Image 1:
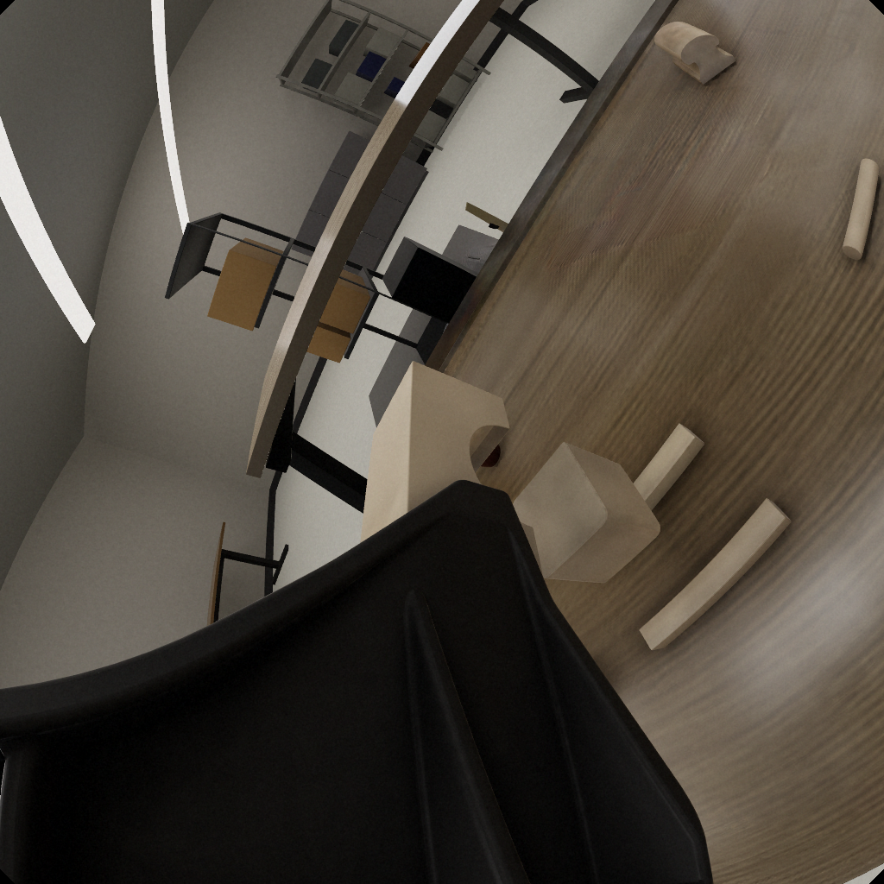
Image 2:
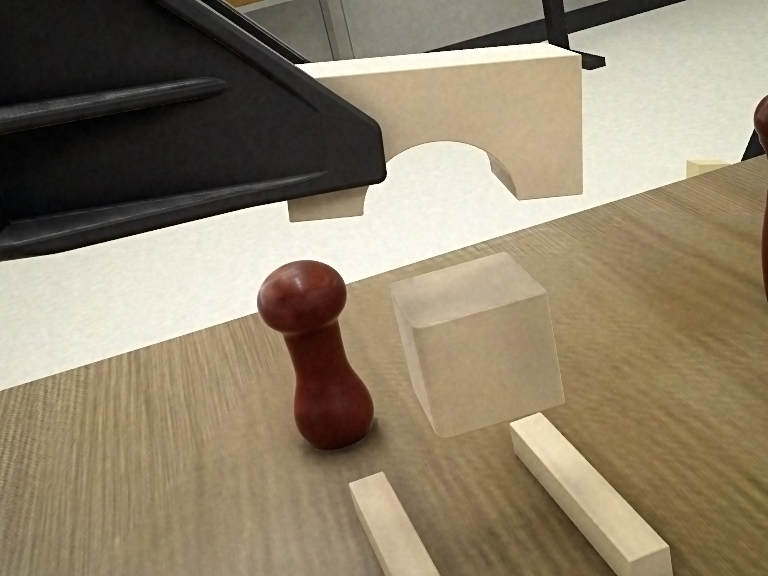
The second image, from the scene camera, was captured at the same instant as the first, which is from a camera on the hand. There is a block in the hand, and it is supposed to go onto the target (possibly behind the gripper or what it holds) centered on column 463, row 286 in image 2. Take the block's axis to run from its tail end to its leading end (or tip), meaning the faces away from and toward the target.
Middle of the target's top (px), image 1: [554, 509]
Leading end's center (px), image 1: [489, 510]
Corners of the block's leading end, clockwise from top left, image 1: [503, 398], [546, 589], [470, 643], [455, 462]
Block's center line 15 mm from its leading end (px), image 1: [437, 494]
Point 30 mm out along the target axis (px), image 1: [471, 488]
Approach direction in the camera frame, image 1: [0.84, 0.26, 0.47]
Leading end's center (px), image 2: [428, 193]
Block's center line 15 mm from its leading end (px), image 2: [424, 125]
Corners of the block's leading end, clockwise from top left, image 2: [290, 191], [549, 166], [583, 194], [289, 223]
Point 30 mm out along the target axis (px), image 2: [437, 162]
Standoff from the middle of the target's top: 22.8 mm
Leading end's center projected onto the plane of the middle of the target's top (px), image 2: [448, 284]
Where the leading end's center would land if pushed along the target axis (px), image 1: [551, 523]
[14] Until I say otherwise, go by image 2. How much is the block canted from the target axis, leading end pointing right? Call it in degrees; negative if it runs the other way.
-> -8
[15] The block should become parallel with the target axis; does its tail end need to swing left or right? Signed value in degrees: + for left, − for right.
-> 8
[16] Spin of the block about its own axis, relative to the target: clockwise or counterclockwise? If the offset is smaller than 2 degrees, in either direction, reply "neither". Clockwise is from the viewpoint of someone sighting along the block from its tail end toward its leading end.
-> Clockwise
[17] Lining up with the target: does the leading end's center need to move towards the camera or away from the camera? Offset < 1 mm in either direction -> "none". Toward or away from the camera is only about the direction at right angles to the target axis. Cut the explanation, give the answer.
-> Towards
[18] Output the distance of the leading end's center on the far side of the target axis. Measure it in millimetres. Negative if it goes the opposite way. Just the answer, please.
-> 2.8
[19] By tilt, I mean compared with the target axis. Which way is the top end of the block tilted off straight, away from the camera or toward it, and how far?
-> Away from the camera, 4 degrees
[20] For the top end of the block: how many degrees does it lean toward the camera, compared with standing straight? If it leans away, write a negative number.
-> -4°
